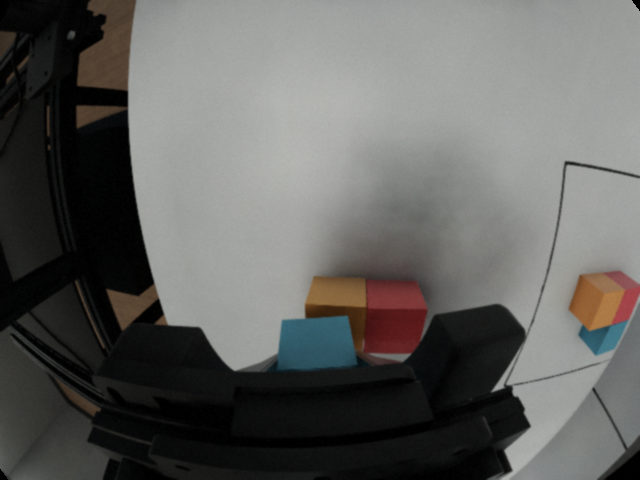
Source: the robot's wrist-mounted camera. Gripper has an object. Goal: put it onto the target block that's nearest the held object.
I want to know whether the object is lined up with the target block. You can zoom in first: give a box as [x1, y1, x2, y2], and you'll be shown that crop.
[230, 240, 390, 400]
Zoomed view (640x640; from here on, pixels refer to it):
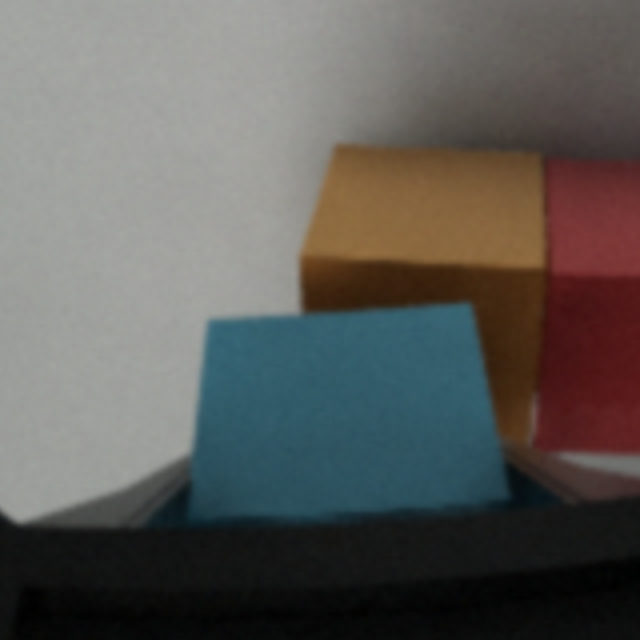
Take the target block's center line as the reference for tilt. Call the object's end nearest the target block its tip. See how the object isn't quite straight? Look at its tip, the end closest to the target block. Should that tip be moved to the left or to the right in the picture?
Right
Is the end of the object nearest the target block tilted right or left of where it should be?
left
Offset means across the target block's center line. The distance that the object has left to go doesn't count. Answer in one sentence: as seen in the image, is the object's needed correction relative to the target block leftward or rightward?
Its needed correction is rightward.
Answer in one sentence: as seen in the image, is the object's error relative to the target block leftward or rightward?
Its error is leftward.
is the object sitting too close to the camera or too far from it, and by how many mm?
too far from the camera, 1.5 mm
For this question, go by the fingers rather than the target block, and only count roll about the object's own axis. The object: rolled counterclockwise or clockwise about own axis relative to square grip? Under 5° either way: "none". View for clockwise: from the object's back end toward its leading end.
none
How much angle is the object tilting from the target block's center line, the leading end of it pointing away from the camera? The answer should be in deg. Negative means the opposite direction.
-2
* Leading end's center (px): (346, 405)
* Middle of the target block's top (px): (419, 359)
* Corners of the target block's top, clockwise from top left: (297, 253), (548, 267), (529, 450), (305, 435)
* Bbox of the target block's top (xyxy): [297, 253, 548, 450]
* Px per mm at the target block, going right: 5.9
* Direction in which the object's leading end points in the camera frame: [-0.04, -0.39, 0.92]
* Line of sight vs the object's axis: 44°
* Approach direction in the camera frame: [0.13, -0.34, 0.93]
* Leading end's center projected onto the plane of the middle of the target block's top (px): (357, 356)
